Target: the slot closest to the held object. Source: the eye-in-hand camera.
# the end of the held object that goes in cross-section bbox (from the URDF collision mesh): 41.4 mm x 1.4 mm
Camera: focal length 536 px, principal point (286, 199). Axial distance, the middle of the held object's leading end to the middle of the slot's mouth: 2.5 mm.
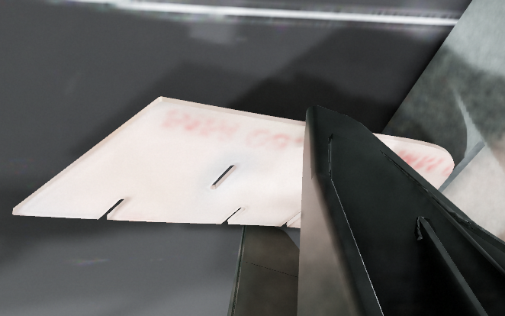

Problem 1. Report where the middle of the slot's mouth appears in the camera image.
(439, 190)
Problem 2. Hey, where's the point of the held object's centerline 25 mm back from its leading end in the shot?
(356, 189)
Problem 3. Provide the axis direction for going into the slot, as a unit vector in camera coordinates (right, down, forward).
[0.92, 0.03, 0.39]
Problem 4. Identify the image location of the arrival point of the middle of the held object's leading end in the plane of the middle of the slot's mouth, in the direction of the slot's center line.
(438, 193)
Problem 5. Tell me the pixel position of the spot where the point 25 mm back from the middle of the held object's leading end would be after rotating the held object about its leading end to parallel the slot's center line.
(356, 189)
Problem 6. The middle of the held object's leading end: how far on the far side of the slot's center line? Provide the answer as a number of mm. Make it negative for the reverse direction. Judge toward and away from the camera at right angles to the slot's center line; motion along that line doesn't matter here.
0.0
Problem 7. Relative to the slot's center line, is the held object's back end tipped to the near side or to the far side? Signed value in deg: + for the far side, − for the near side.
0
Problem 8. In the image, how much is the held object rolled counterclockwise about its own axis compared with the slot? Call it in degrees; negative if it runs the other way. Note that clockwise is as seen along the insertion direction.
0
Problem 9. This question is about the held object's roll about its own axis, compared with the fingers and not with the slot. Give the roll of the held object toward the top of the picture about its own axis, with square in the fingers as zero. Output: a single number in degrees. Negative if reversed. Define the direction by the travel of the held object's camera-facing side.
-4
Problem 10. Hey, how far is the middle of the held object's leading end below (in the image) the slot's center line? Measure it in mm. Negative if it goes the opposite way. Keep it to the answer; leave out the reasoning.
0.9
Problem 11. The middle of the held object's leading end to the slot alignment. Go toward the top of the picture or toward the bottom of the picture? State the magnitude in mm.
0.9 mm up
